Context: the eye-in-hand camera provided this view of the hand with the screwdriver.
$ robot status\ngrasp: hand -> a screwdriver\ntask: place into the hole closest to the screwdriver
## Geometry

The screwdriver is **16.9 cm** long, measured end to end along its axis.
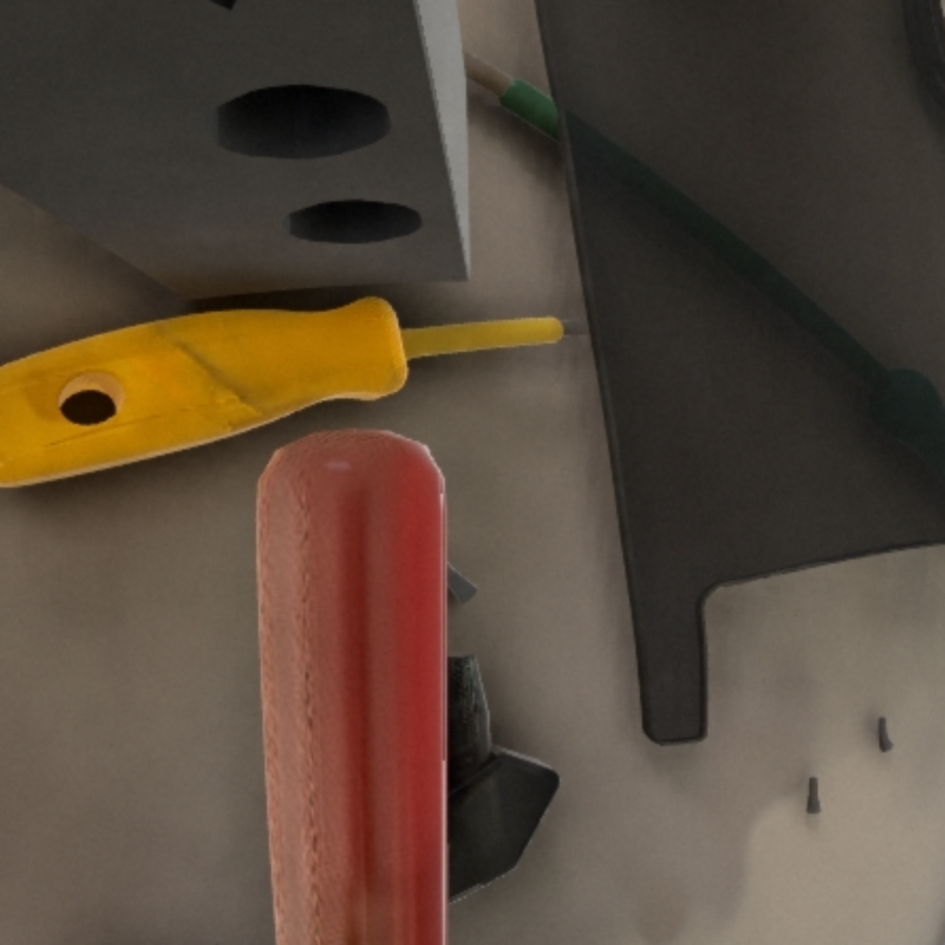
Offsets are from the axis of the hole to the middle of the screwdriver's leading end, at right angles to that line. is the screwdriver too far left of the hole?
no
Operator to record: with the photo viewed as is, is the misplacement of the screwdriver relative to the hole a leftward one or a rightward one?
Rightward
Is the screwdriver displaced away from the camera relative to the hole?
No
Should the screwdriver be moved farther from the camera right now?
Yes
